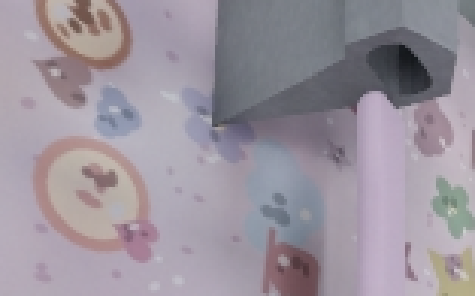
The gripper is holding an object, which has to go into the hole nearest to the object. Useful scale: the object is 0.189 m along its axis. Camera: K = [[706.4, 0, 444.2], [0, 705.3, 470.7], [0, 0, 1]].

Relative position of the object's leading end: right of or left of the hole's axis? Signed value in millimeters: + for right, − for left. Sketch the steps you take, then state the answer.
Leading end at (382,105), hole at (399,70)
Gap along the axis ≈ 7.7 mm
Pushed straight in, it lands at (382,76)
Its miss has a component of 17.2 px left
Scale that way ≈ 4.05 px/mm
Offset = 17.2 / 4.05 = 4.2 mm
Answer: -4.2
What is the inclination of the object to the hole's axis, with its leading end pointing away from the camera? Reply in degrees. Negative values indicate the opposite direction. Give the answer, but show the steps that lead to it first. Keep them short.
If it were straight, the object would be seen about 57° from end-on
It's seen about 55° from end-on
Its rear end leans 57 - 55 = 2° towards the camera, so its leading end points away from the camera
Answer: 2
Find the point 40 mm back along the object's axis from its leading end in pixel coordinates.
(380,258)
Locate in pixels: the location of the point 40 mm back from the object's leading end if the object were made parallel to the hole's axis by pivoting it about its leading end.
(379,260)
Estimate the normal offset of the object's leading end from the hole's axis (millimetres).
4.9 mm
